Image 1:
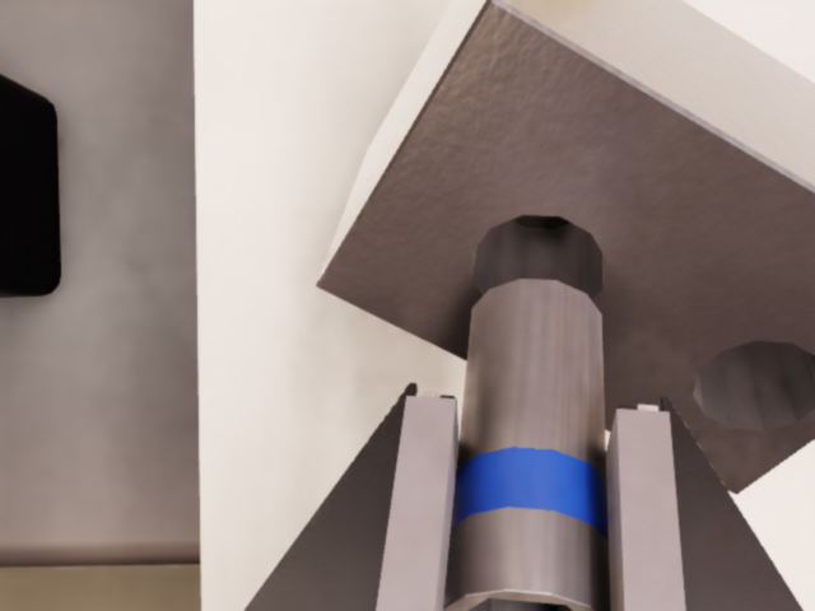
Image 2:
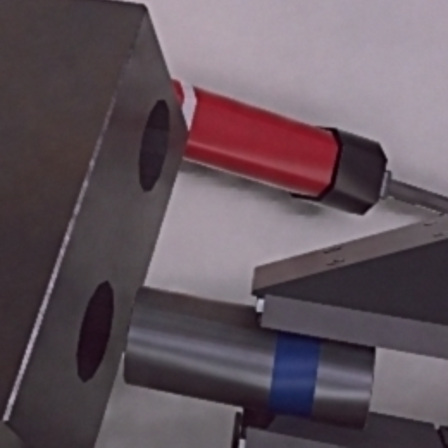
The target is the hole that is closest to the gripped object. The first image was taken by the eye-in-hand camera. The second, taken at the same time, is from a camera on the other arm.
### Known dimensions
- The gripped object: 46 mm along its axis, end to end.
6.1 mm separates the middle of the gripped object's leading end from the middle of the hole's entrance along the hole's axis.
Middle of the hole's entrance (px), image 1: [537, 270]
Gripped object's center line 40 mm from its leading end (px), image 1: [526, 575]
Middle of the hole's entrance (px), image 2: [95, 331]
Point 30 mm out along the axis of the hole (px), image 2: [243, 370]
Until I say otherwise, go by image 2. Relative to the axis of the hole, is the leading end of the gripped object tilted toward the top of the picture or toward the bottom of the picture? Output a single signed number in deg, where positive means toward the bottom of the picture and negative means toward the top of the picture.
+3.7
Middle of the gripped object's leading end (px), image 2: [132, 333]
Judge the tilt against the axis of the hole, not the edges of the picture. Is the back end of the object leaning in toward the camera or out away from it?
away
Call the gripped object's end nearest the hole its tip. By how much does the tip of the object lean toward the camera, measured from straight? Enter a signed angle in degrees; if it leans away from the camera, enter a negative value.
9.2°
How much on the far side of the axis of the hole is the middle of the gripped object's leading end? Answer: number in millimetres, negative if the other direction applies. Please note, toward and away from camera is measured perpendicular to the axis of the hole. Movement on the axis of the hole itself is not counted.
+4.5
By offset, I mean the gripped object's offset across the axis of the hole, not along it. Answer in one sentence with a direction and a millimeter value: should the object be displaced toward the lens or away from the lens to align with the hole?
It should be displaced 4.5 mm toward the lens.
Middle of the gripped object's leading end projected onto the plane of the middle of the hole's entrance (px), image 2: [103, 326]
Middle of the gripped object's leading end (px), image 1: [535, 320]
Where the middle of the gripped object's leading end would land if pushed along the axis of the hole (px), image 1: [537, 294]
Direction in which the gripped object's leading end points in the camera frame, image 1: [0.12, -0.76, 0.64]
